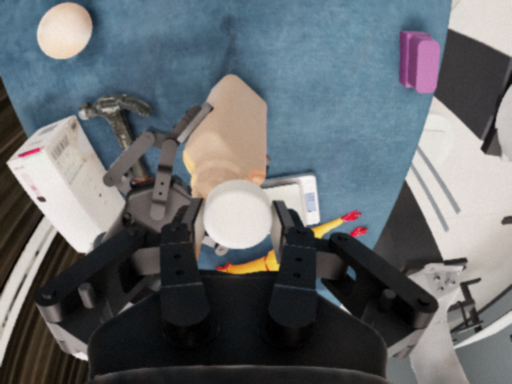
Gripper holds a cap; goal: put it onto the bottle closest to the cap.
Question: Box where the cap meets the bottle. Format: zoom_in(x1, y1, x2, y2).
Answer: zoom_in(160, 110, 330, 280)
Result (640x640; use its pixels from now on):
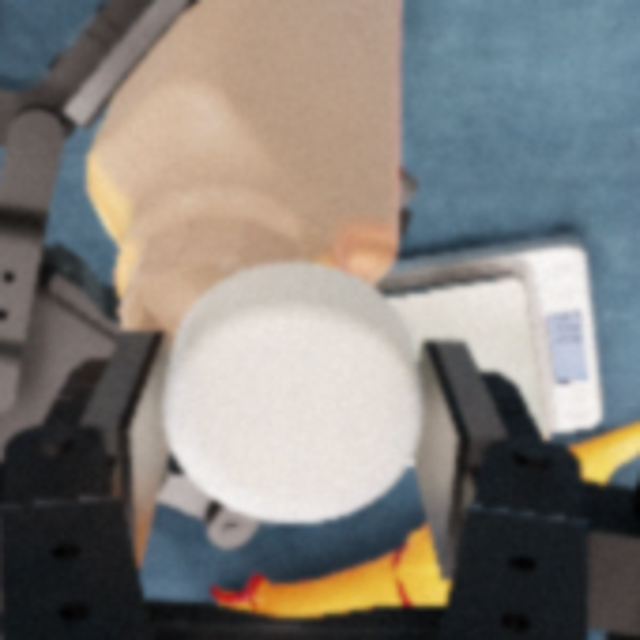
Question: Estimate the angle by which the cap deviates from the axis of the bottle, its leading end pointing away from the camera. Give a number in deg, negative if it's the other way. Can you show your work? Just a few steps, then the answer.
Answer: If it were straight, the cap would be seen about 48° from end-on
It's seen about 32° from end-on
Its back end leans 48 - 32 = 16° closer to the camera, so its leading end points farther from the camera
Answer: 16
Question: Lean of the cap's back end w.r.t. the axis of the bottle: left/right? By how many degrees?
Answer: 2 degrees right
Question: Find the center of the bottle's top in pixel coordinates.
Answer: (219, 333)
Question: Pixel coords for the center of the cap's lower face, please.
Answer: (294, 372)
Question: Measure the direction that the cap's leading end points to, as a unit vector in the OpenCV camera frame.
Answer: [-0.04, -0.48, 0.88]
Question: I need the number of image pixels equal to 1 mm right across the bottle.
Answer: 5.8
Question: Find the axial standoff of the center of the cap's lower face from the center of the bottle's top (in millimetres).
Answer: 8.2
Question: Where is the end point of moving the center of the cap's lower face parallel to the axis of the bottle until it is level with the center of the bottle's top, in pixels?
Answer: (298, 337)
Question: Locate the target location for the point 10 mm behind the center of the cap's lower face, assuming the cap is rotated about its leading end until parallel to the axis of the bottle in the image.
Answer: (289, 418)
